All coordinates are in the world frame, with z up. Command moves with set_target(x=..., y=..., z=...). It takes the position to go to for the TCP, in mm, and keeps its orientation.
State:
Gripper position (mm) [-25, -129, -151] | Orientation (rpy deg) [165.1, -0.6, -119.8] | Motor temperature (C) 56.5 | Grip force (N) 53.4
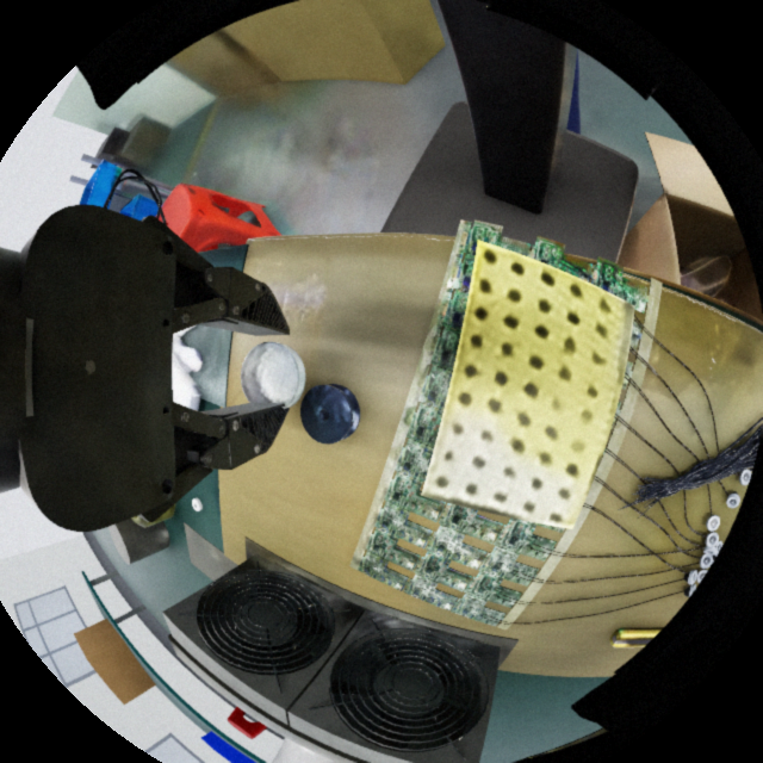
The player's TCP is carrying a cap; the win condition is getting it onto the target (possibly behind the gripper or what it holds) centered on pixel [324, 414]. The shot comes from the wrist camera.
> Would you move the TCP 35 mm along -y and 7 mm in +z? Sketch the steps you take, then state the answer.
Now at [-25, -129, -151]
Move by [0, -35, 7]
x: -25 + 0 = -25
y: -129 - 35 = -164
z: -151 + 7 = -144
Final answer: set_target(x=-25, y=-164, z=-144)
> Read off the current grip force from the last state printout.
53.4 N
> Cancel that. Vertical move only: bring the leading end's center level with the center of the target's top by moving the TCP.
set_target(x=-25, y=-129, z=-168)
